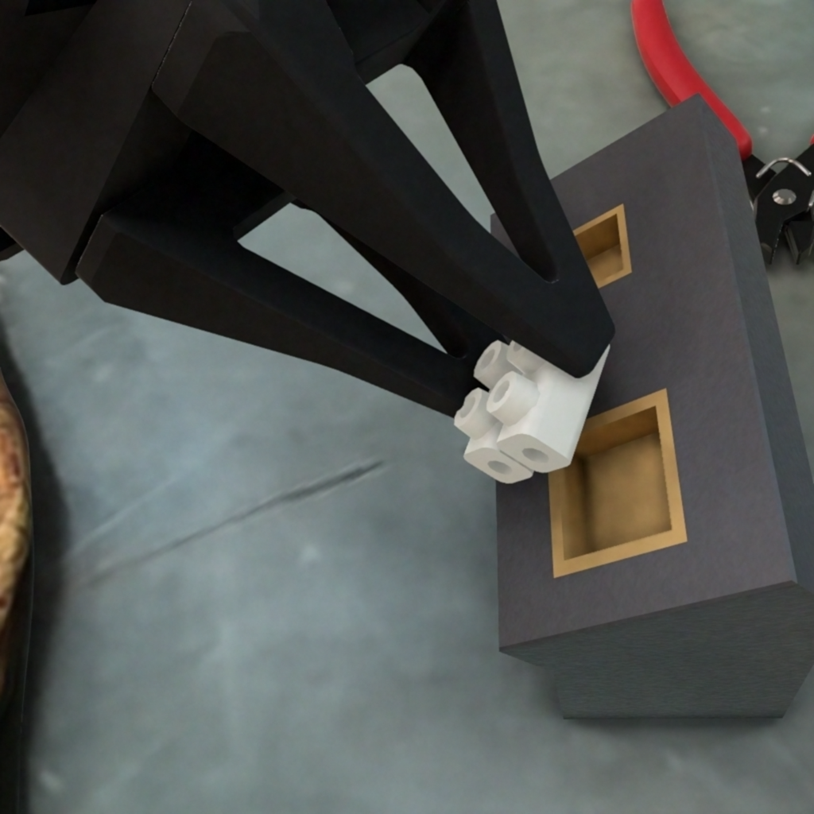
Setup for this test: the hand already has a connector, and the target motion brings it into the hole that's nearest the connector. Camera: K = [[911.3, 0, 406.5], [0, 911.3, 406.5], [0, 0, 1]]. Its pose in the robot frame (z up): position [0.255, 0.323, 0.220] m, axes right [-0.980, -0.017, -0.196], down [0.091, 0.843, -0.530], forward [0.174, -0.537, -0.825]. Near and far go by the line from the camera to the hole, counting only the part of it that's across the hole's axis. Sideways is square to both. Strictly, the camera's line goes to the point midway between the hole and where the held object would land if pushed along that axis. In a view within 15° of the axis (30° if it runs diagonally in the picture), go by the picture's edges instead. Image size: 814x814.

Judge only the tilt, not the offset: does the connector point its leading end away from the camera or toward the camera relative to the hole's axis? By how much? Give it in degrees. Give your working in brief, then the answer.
If it were straight, the connector would be seen about 44° from end-on
It's seen about 65° from end-on
Its rear end leans 65 - 44 = 21° away from the camera, so its leading end points toward the camera
Answer: Toward, 21°
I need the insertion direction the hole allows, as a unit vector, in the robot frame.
[-0.53, 0.00, -0.85]
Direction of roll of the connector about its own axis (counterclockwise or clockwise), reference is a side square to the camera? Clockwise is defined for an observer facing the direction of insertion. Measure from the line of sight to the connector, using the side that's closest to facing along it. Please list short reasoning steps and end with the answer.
Across its leading end, its midline runs from (538, 474) to (578, 363)
Square to the camera, that would run from (521, 472) to (596, 361)
So it's rolled about 31° counterclockwise
Answer: Counterclockwise
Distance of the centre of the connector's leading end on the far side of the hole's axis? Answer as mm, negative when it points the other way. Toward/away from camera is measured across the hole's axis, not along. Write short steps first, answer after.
Leading end at (558, 417), hole at (609, 483)
Gap along the axis ≈ 16.2 mm
Pushed straight in, it lands at (609, 451)
Its miss has a component of 18.3 px away from the camera
Scale that way ≈ 4.25 px/mm
Offset = 18.3 / 4.25 = 4.3 mm
Answer: 4.3
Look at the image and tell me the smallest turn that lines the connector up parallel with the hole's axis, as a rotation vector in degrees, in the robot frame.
[-13, -14, 8]
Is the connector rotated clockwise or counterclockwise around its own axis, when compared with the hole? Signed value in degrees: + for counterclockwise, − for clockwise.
-16
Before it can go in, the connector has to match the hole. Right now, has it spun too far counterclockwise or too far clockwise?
clockwise
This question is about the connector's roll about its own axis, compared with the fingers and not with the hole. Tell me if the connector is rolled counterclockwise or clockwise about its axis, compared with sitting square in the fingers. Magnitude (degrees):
Clockwise, 15°
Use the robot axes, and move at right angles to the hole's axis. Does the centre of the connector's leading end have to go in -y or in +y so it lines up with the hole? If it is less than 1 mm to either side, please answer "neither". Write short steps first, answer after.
Move down in the image ≈ 4.8 mm, along [0.63, 0.68, -0.39]
Move away from the camera ≈ -4.3 mm, along [0.57, -0.74, -0.36]
y: 4.8 × 0.68 + -4.3 × -0.74 = 6.4 mm
Answer: +y
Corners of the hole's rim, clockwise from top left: (556, 443), (655, 405), (672, 529), (564, 560)
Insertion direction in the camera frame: [0.68, 0.40, 0.61]
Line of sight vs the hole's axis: 39°
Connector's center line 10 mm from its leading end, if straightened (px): (524, 393)
